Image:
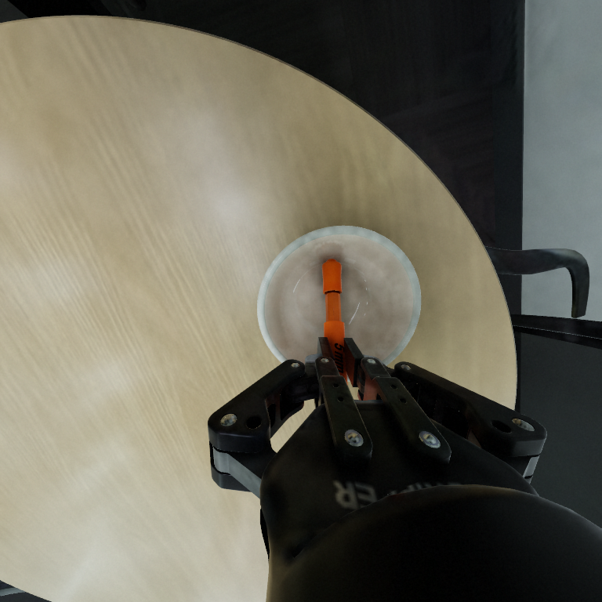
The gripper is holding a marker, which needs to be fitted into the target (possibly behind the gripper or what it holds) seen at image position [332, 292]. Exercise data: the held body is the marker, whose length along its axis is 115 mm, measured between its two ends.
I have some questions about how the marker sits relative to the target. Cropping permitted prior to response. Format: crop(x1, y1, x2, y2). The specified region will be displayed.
crop(280, 260, 380, 360)
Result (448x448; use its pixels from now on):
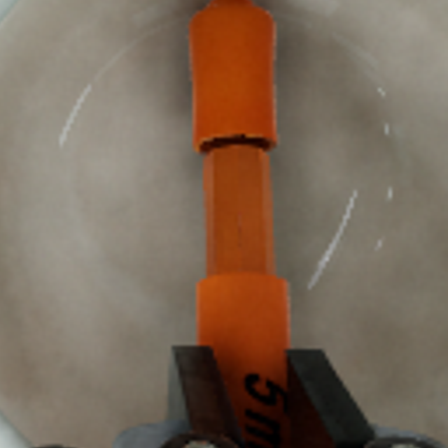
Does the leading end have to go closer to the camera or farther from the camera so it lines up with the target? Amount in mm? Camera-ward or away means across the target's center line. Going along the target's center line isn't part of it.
Unclear from this view: somewhere between 2.0 mm closer and 8.0 mm farther. A closer look or another angle would help.
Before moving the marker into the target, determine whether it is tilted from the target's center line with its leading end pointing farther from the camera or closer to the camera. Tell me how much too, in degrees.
farther, 6°
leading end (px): [236, 157]
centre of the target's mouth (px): [234, 146]
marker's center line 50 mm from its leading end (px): [245, 405]
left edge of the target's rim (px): [198, 147]
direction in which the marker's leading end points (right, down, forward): [0.03, -0.93, 0.36]
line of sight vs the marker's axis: 67°
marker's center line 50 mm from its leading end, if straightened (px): [243, 407]
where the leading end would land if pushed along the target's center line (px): [236, 146]
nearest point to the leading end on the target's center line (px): [235, 157]
